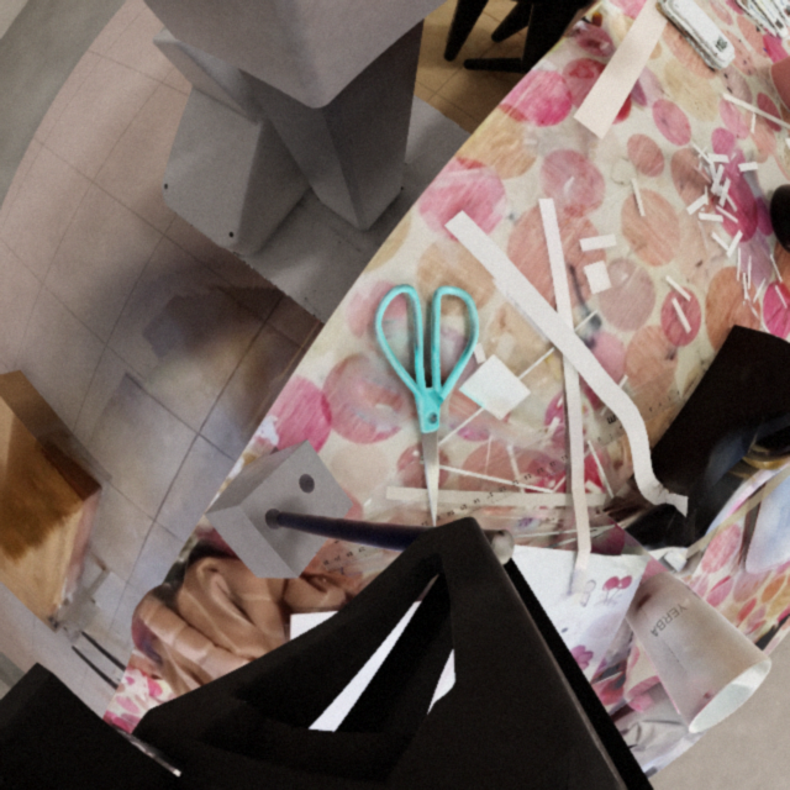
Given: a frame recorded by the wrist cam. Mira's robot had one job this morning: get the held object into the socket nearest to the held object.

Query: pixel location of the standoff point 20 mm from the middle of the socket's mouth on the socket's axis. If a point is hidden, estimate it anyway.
[297, 514]
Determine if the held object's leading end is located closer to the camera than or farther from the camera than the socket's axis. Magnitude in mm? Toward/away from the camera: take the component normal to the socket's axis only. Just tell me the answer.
Farther, 3 mm
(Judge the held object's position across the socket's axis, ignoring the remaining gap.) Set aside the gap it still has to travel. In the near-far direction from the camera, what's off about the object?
It's too far from the camera.
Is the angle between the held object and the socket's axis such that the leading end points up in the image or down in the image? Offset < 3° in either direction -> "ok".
Up
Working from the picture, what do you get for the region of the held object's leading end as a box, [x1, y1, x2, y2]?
[276, 511, 291, 527]
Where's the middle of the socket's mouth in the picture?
[274, 518]
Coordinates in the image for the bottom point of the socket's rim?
[276, 529]
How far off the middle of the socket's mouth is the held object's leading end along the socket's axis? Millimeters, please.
4 mm
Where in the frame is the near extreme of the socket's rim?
[265, 520]
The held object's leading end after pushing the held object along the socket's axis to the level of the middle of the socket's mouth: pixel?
[279, 520]
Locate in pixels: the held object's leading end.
[283, 519]
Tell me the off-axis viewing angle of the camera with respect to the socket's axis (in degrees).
33.5°
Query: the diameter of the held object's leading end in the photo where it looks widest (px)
16 px
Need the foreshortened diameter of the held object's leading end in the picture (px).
15 px
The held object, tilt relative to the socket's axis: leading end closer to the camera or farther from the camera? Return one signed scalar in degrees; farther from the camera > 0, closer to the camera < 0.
15.6
